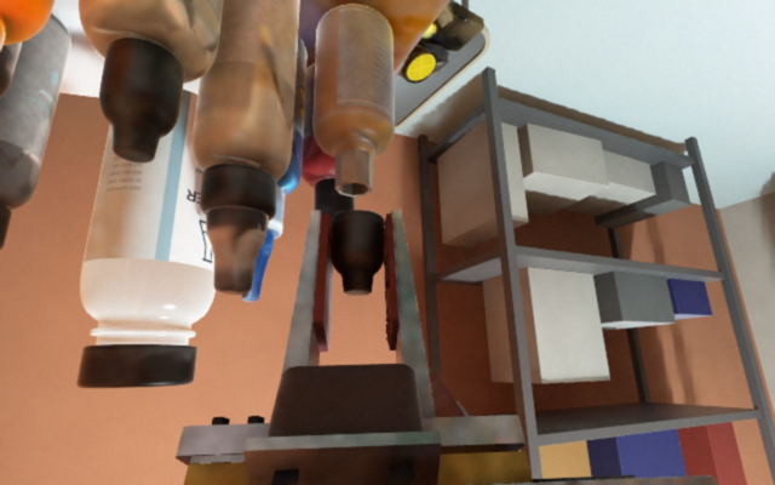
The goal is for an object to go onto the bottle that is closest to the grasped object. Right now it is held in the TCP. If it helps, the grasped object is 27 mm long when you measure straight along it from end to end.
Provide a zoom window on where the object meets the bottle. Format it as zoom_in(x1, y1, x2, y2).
zoom_in(260, 130, 480, 350)
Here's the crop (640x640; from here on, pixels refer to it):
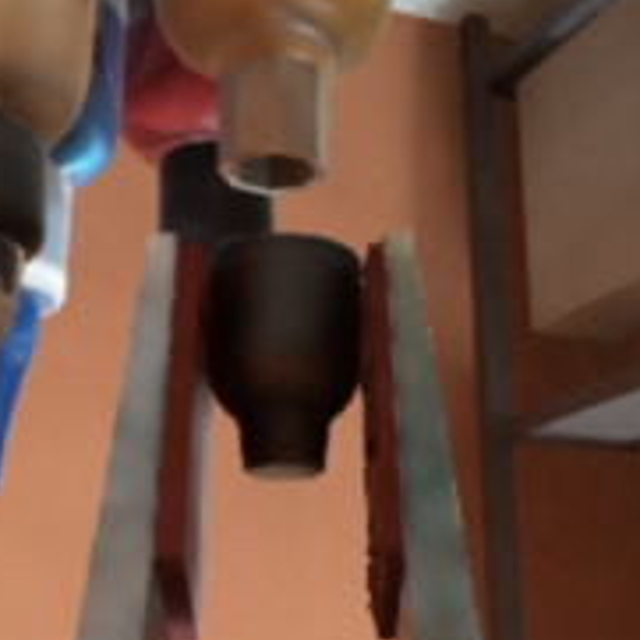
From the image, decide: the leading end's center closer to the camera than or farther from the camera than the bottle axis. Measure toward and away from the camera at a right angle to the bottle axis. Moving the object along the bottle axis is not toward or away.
closer
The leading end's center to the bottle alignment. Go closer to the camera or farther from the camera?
farther
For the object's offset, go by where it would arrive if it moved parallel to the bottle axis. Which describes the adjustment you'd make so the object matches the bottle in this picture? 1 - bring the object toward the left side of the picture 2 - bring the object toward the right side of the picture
1
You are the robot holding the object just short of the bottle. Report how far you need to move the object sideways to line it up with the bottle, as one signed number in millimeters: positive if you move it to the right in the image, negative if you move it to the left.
-1.5 mm
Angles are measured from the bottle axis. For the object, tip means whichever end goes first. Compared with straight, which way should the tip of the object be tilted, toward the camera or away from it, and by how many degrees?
Toward the camera, 3°
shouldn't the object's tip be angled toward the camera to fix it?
yes
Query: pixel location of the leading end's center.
[284, 262]
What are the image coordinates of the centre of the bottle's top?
[273, 172]
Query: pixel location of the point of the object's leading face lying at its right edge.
[361, 263]
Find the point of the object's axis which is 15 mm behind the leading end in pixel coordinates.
[283, 376]
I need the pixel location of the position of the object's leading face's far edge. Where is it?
[284, 290]
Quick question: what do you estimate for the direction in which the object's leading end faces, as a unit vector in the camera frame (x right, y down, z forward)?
[-0.02, -0.94, 0.33]
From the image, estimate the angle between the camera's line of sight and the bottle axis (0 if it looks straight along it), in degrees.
66
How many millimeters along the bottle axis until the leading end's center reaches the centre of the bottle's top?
16.2 mm
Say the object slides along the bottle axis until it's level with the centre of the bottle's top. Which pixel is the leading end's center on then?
[284, 145]
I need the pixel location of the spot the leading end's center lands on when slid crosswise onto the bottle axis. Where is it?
[272, 284]
